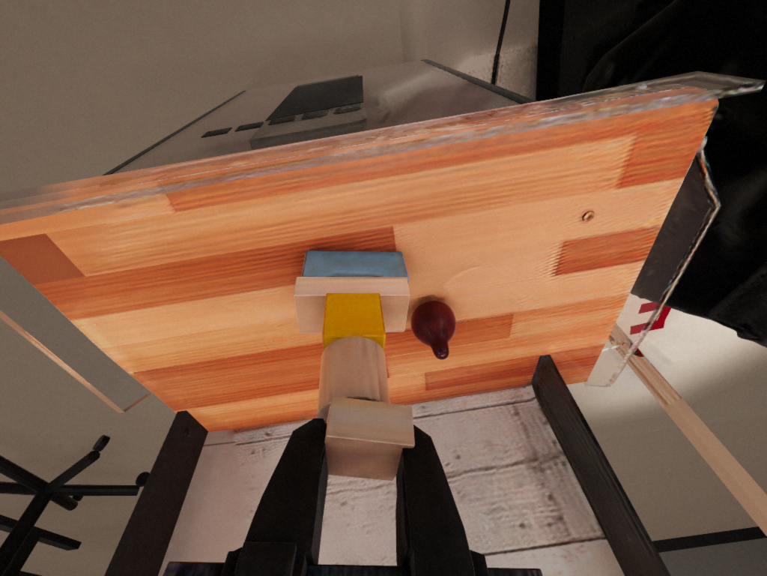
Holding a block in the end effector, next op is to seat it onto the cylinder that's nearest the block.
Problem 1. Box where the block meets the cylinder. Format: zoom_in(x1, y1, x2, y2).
zoom_in(270, 330, 450, 510)
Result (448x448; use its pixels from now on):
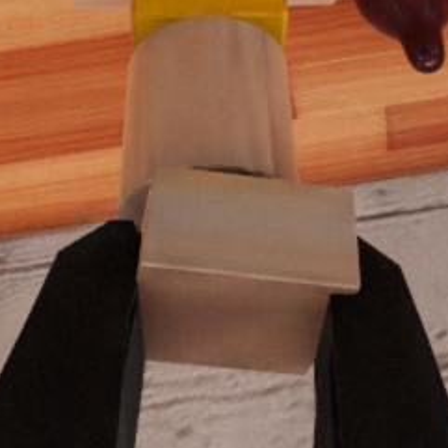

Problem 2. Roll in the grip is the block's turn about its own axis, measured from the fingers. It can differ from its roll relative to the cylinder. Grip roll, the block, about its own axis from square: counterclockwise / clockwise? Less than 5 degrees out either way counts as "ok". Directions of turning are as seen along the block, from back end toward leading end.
Clockwise

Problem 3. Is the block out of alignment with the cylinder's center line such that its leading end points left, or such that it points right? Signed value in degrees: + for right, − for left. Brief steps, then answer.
Leading end at (237, 227)
10 mm back along its center line: (234, 292)
If it were straight, that would be at (240, 292)
The difference has a component of 6.0 px left
At about 6.88 px/mm, that's 6.0 / 6.88 = 0.9 mm
Its back end leans asin(0.9 / 10) = 5° that way, so its leading end points right
=> +5

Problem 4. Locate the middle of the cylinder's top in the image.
(210, 219)

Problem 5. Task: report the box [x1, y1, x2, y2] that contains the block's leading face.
[133, 162, 354, 281]

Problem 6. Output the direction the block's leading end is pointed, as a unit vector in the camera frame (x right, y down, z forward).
[0.00, -0.63, 0.78]

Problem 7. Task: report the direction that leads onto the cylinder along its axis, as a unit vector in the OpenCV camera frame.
[-0.08, -0.63, 0.77]

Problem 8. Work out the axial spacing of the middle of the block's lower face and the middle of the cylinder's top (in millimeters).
2.4 mm

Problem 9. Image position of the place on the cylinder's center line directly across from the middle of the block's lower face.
(210, 234)

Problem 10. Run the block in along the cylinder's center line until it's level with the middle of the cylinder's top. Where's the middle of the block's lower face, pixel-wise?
(237, 212)
